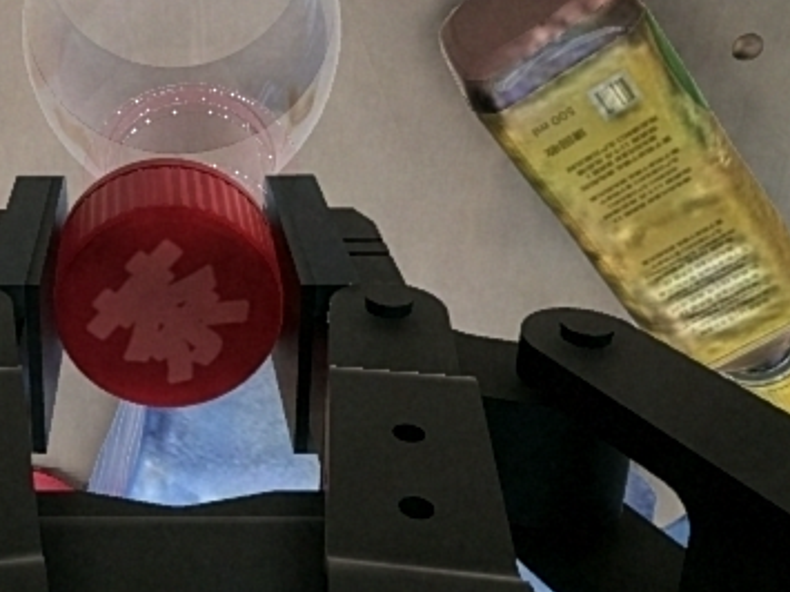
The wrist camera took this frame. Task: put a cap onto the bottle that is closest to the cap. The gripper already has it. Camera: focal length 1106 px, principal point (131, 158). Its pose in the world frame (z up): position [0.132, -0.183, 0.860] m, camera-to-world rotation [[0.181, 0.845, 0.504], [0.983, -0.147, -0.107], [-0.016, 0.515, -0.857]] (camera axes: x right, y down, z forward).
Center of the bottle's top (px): (194, 237)
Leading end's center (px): (165, 256)
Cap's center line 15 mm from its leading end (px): (167, 311)
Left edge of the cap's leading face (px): (58, 260)
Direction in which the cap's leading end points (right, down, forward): [0.01, -0.37, 0.93]
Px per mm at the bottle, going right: 7.1
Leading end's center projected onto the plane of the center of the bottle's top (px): (165, 237)

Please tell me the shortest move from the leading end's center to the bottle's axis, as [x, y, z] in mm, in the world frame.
[0.8, 4.0, 0.0]

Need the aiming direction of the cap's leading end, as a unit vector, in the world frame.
[0.16, -0.03, -0.99]

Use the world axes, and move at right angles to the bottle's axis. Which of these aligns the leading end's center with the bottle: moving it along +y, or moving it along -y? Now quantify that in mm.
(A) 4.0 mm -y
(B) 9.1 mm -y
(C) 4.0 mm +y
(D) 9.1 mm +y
C

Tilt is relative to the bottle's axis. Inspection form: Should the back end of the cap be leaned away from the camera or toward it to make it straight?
The back end should be leaned 9° away from the camera.

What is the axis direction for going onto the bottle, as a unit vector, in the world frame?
[0.00, 0.00, -1.00]

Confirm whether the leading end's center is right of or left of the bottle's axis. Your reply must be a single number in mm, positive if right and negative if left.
-4.1

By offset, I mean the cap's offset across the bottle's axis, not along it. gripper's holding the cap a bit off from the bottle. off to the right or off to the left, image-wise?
to the left

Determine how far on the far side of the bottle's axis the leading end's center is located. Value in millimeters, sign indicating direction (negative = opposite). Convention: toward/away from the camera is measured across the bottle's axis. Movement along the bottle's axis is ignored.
-0.3

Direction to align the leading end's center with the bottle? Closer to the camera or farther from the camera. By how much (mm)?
Farther, 0.3 mm
